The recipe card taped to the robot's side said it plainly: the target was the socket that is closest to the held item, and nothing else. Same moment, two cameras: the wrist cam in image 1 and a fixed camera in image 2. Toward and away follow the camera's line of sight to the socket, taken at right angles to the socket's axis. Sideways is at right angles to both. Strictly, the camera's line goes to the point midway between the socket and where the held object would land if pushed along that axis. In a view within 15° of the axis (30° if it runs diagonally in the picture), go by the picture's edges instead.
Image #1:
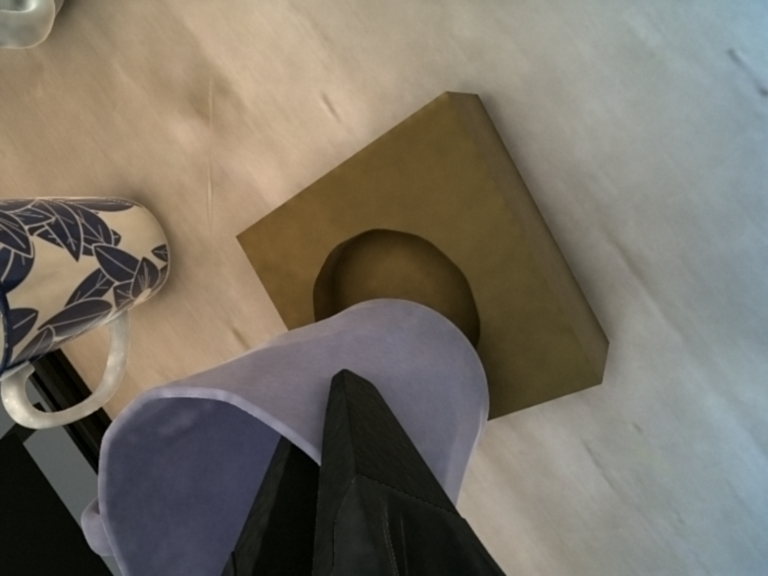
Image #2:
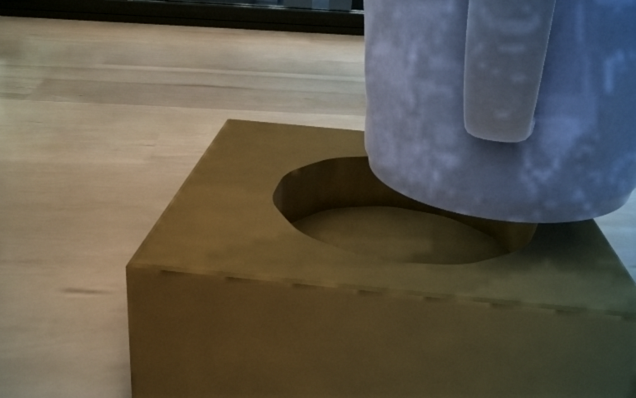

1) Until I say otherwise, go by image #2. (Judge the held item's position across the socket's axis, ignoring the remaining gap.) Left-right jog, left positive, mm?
23 mm
